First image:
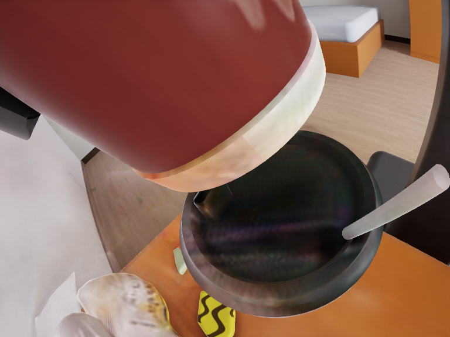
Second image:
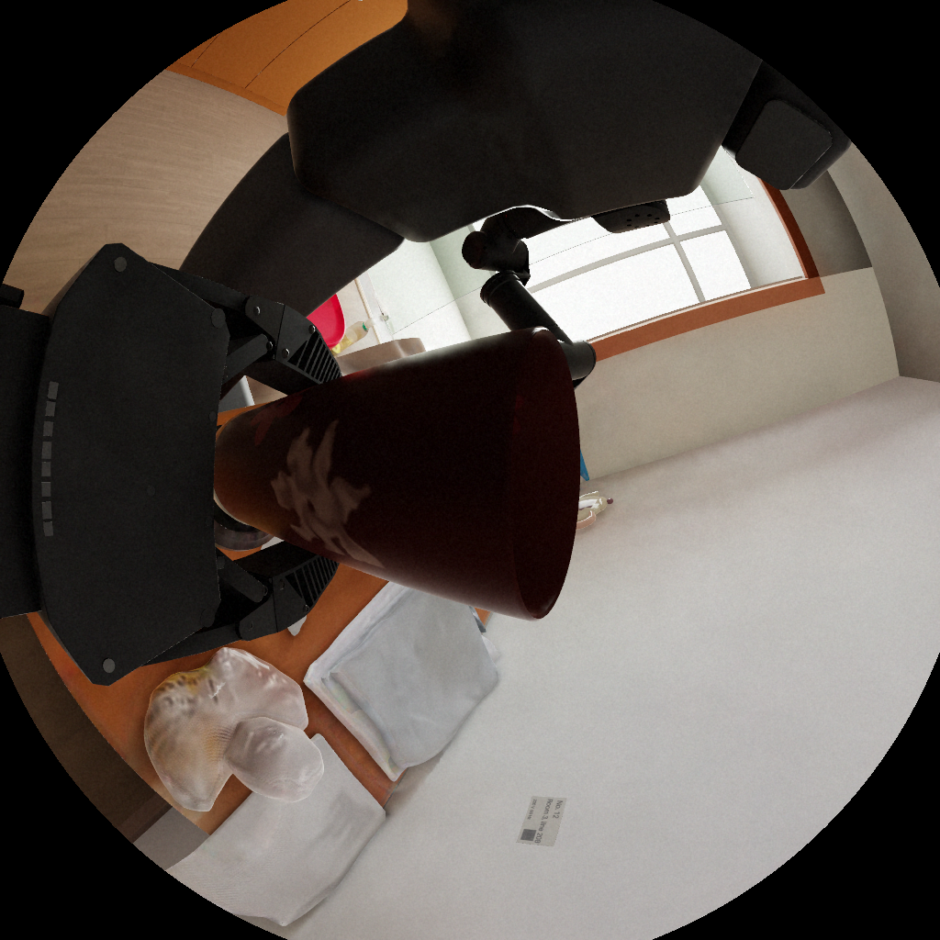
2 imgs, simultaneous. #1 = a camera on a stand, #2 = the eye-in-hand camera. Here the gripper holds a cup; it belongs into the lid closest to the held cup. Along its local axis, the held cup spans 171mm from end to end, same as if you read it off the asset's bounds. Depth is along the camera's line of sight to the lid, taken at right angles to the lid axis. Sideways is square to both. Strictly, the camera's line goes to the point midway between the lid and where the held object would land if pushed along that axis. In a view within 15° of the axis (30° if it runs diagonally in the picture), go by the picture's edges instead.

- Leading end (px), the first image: (224, 98)
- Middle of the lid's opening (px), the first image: (272, 193)
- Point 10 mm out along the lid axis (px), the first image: (267, 177)
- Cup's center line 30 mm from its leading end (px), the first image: (156, 26)
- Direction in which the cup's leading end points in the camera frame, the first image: [0.58, 0.49, 0.65]
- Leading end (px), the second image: (253, 467)
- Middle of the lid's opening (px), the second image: (242, 482)
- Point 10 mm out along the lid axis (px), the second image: (248, 478)
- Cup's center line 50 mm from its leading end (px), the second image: (299, 468)
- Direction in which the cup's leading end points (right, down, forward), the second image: [-0.89, -0.02, 0.45]
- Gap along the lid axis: 38.9 mm
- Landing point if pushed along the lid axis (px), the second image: (229, 483)
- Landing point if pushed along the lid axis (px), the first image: (256, 178)
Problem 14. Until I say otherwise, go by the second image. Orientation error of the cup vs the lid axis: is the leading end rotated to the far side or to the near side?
Far side
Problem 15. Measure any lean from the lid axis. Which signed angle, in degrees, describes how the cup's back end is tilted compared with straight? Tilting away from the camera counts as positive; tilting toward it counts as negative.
-8°
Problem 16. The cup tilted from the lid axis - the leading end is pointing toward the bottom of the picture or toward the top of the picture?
Up
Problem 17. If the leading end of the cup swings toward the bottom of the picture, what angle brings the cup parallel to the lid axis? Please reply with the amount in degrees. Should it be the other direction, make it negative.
15
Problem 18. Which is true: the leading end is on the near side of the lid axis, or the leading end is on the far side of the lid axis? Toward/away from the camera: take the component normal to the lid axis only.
Near side
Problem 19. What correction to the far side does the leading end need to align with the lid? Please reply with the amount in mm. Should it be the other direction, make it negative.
10.4
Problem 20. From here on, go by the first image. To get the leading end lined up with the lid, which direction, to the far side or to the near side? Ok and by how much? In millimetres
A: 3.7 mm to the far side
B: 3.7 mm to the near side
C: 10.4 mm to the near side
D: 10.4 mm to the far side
C
